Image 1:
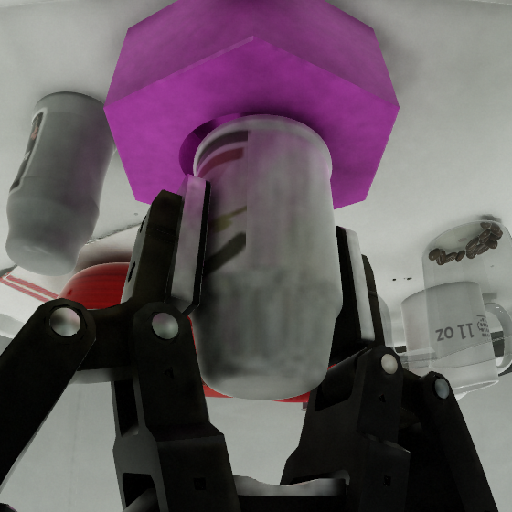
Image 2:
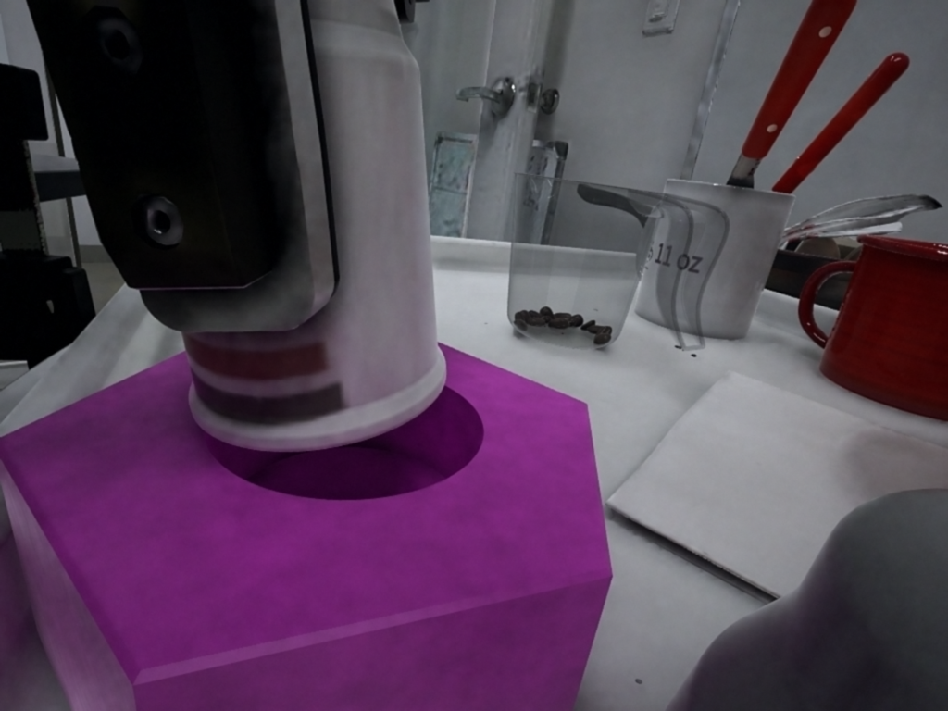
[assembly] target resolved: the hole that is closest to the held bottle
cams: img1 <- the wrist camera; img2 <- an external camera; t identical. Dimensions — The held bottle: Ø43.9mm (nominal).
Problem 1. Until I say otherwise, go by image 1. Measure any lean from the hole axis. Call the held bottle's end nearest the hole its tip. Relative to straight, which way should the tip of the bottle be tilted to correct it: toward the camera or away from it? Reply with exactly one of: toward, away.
toward
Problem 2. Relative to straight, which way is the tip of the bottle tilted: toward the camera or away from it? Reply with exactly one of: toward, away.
away
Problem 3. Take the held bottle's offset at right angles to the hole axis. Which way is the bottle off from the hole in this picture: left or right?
right
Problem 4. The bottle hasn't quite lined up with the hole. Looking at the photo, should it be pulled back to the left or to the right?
It should be pulled back to the left.
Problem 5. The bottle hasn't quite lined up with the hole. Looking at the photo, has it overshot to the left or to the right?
It has overshot to the right.
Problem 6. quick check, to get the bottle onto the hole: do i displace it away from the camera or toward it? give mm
away from the camera, 4 mm
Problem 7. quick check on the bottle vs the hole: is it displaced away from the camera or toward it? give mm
toward the camera, 4 mm
